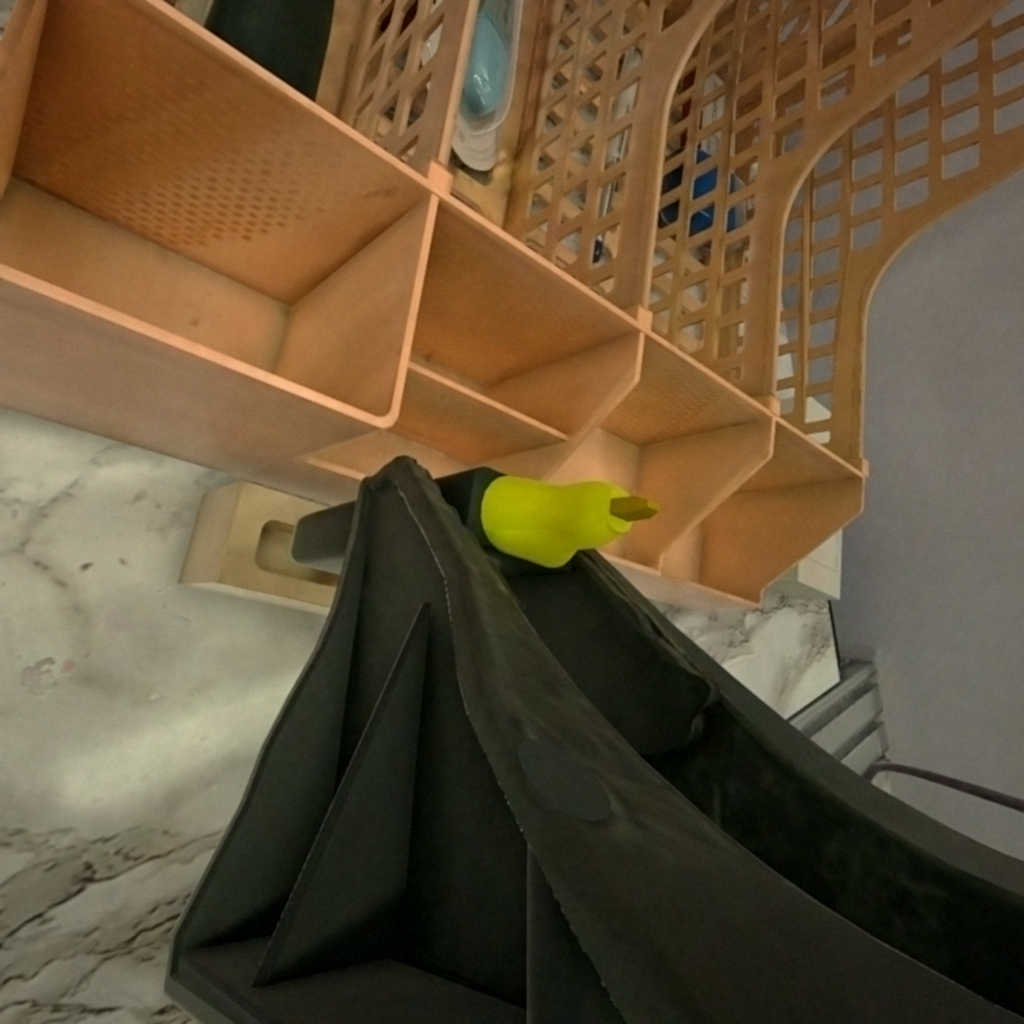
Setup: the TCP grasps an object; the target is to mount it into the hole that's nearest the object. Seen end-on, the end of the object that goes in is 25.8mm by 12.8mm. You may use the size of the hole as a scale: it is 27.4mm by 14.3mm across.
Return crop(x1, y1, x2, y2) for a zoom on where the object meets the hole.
crop(190, 310, 630, 750)
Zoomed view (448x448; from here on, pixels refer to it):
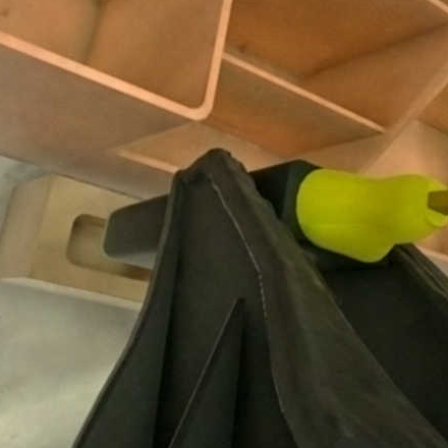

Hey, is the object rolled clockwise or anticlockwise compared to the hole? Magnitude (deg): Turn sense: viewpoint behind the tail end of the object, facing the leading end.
0°

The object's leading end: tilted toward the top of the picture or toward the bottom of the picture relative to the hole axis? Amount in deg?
Down, 1°

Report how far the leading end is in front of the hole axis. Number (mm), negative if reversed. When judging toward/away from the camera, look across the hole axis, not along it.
3
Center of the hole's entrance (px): (117, 248)
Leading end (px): (147, 244)
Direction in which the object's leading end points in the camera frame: [-0.65, 0.11, 0.75]
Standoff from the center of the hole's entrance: 24 mm
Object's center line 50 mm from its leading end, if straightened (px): (265, 231)
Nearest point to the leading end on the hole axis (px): (158, 244)
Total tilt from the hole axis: 1°
